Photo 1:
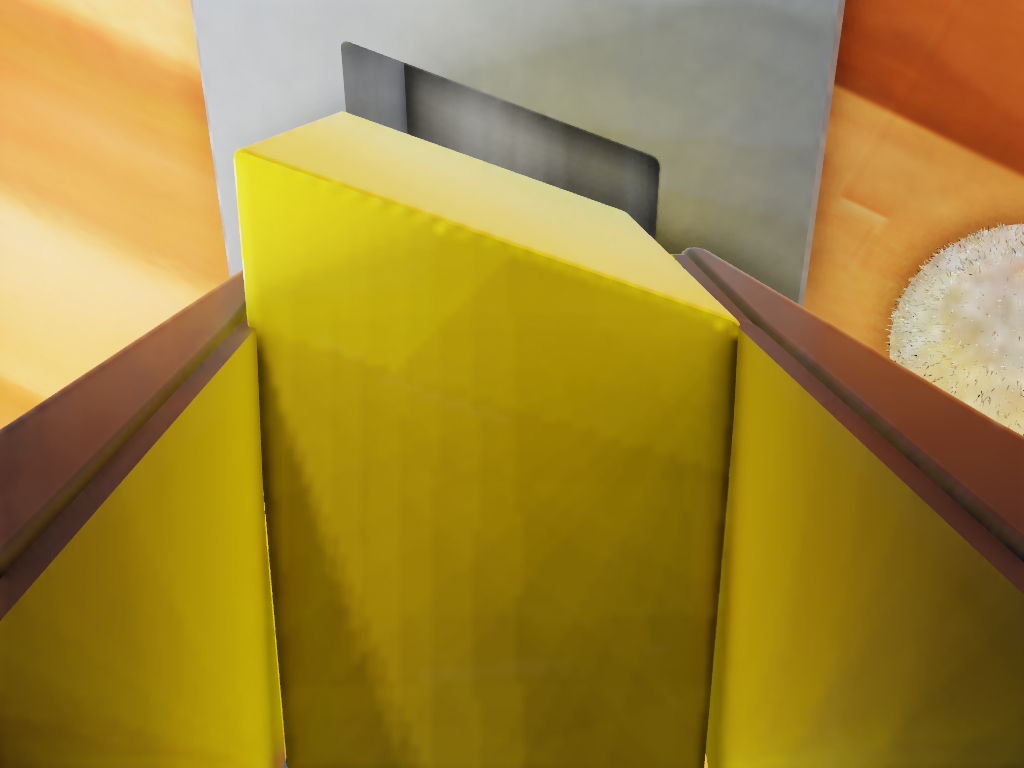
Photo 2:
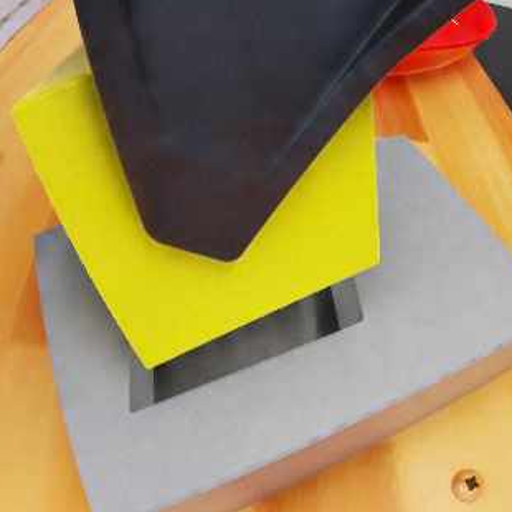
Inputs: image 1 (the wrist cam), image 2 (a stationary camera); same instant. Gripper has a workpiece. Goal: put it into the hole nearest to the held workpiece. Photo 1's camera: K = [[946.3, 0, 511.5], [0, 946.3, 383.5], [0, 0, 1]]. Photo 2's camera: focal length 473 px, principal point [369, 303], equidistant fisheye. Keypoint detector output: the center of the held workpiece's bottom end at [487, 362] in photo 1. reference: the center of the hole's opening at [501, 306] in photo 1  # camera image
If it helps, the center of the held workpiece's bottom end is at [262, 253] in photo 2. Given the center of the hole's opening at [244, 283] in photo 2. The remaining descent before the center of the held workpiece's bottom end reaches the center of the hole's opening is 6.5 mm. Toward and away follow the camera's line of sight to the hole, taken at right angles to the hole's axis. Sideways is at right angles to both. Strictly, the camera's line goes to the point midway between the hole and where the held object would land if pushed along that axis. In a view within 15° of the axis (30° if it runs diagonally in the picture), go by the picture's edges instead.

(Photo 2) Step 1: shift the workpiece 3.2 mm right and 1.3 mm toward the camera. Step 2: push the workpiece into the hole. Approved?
No. That move goes the wrong way. Swing the workpiece's tail end 11.8 deg right and 10.7 deg toward the camera, pivoting on its leading end. Move the workpiece 3.2 mm left and 1.3 mm toward the camera. Then push it straight in.
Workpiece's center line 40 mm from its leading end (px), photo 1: [497, 565]
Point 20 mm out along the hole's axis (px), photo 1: [450, 390]
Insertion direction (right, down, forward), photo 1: [0.21, -0.43, 0.88]
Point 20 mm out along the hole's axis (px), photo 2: [241, 200]
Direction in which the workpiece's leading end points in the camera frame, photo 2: [0.05, 0.69, 0.73]
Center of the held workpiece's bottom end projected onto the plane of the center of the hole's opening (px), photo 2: [262, 277]
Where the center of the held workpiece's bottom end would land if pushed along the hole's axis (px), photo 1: [501, 337]
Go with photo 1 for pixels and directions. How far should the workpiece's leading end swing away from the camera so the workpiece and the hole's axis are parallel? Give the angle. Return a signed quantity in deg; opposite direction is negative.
-13.2
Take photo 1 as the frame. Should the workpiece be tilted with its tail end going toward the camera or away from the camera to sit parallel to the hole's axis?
Away
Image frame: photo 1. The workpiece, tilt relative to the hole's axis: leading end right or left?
Left
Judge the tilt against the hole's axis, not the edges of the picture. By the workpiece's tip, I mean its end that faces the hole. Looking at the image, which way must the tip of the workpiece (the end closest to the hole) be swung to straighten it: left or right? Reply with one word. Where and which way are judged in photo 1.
right
